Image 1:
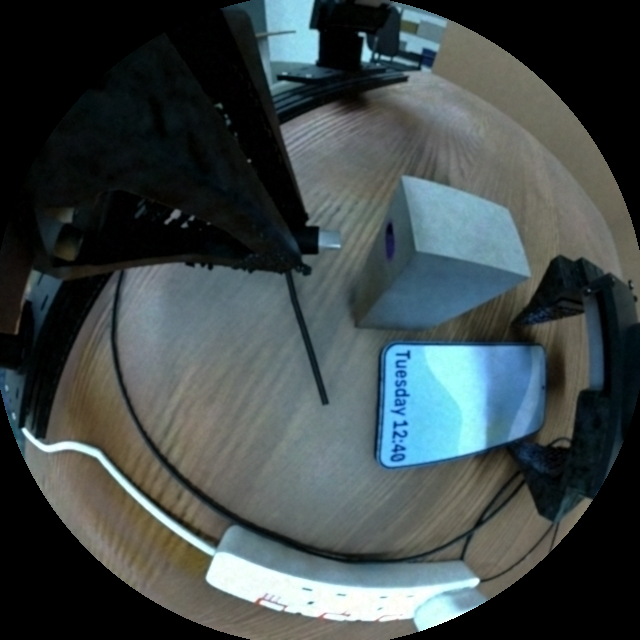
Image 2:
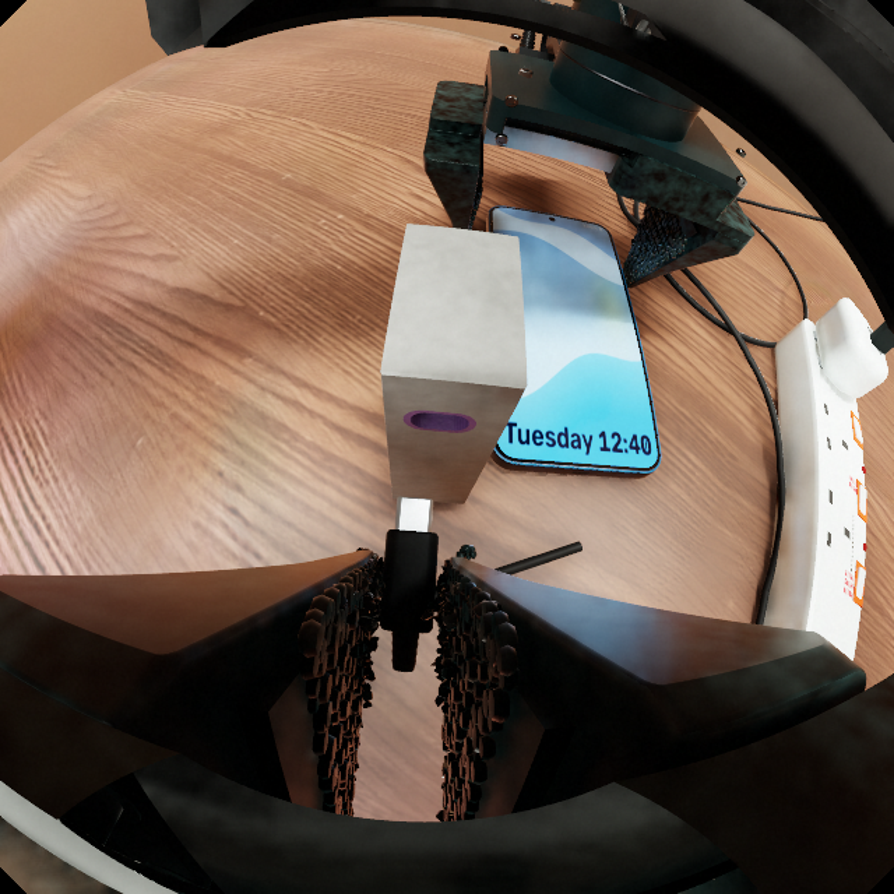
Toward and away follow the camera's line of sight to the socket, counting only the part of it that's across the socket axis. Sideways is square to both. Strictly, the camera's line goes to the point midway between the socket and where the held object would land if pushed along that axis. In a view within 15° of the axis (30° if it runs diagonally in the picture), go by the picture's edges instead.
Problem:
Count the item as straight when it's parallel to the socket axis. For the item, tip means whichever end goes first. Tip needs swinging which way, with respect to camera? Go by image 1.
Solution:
Away from the camera.

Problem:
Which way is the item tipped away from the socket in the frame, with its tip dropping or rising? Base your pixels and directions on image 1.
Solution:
rising

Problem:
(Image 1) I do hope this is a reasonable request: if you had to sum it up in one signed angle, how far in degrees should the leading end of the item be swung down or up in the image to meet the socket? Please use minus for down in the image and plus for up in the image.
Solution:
-3°

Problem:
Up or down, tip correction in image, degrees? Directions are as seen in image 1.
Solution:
Down 3°

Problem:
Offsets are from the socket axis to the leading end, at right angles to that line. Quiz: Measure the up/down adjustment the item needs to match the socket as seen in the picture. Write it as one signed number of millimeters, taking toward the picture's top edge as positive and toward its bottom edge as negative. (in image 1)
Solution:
+1.9 mm

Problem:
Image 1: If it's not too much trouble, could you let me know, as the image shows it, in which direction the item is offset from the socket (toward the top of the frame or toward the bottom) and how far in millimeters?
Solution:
Toward the bottom of the frame, 1.9 mm

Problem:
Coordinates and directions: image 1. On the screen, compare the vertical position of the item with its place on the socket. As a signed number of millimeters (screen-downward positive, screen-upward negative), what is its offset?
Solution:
+1.9 mm

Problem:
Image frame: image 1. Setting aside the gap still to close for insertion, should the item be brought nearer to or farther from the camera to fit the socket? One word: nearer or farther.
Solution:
nearer

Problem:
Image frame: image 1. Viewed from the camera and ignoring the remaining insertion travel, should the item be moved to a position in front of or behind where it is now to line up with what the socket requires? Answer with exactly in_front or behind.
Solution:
in_front

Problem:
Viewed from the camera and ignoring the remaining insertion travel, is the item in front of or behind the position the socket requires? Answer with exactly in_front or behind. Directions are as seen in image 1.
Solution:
behind
